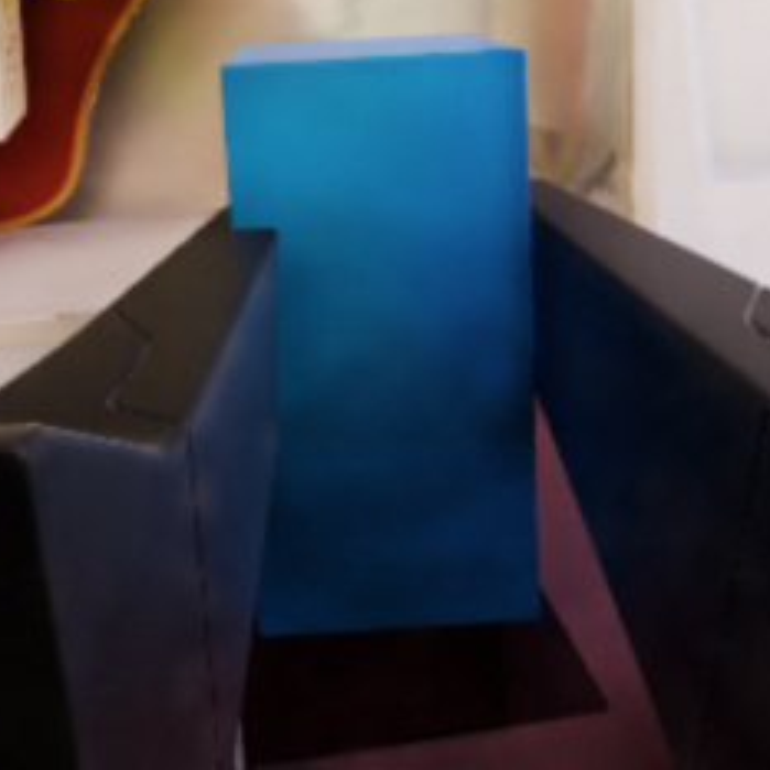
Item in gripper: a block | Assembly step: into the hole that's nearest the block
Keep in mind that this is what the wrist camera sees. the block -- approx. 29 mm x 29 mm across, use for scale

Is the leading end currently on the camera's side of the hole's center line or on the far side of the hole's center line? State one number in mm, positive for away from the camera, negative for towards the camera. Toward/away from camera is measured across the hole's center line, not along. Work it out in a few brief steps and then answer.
Leading end at [386, 546], hole at [389, 615]
Gap along the axis ≈ 0.6 mm
Pushed straight in, it lands at [387, 551]
Its miss has a component of 64.2 px away from the camera
Scale that way ≈ 5.61 px/mm
Offset = 64.2 / 5.61 = 11.4 mm
Final answer: 11.4
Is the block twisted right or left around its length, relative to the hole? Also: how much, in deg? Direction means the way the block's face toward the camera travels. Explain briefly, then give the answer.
Across its leading end, its midline runs from [263, 554] to [509, 539]
Matched to the hole, that would run from [263, 561] to [506, 531]
So it's rolled about 6° left
Final answer: 6 degrees left
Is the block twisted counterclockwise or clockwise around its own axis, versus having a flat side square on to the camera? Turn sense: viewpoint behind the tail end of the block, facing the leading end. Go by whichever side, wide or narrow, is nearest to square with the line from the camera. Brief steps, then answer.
Across its leading end, its midline runs from [263, 554] to [509, 539]
Square to the camera, that would run from [264, 549] to [511, 543]
So it's rolled about 4° counterclockwise
Final answer: Counterclockwise
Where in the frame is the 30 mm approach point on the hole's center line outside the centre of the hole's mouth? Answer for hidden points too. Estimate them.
[372, 343]
